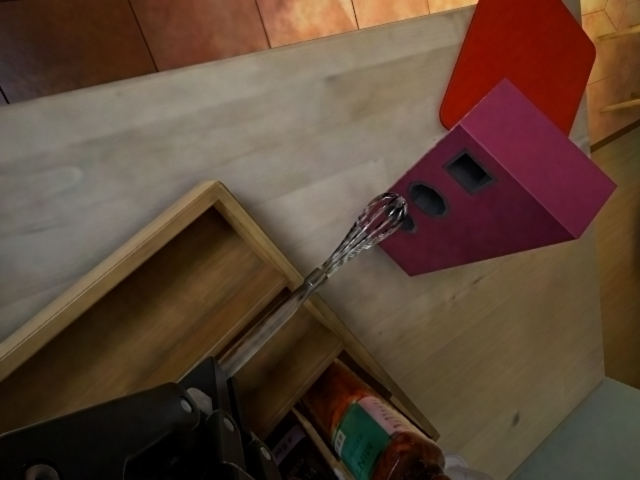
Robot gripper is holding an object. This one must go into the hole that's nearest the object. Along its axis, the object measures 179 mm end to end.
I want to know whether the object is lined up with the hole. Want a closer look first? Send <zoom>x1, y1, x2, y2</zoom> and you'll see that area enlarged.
<zoom>310, 110, 510, 310</zoom>
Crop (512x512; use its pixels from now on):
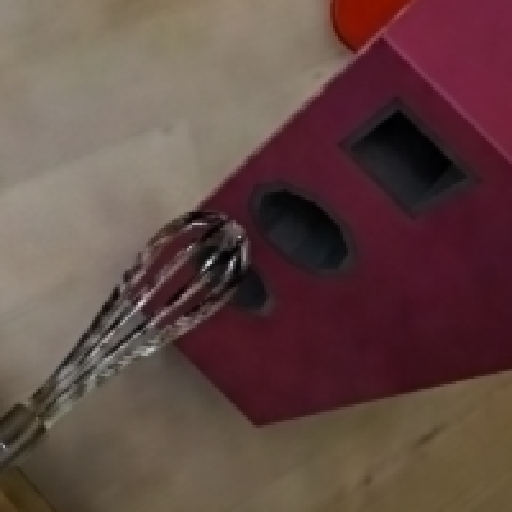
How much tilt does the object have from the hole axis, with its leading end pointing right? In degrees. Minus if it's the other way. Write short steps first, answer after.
Leading end at (234, 226)
50 mm back along its center line: (54, 400)
If it were straight, that would be at (60, 405)
The difference has a component of 7.7 px left
At about 5.53 px/mm, that's 7.7 / 5.53 = 1.4 mm
Its tail end leans asin(1.4 / 50) = 2° that way, so its leading end points right
=> 2
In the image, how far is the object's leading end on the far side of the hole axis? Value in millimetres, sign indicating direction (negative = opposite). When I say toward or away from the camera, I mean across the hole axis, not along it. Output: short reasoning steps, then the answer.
Leading end at (234, 226), hole at (301, 231)
Gap along the axis ≈ 13.7 mm
Pushed straight in, it lands at (277, 181)
Its miss has a component of 21.0 px to the near side
Scale that way ≈ 2.74 px/mm
Offset = 21.0 / 2.74 = 7.7 mm
=> -7.7
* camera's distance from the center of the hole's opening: 19.2 cm
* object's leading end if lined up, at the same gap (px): (259, 274)
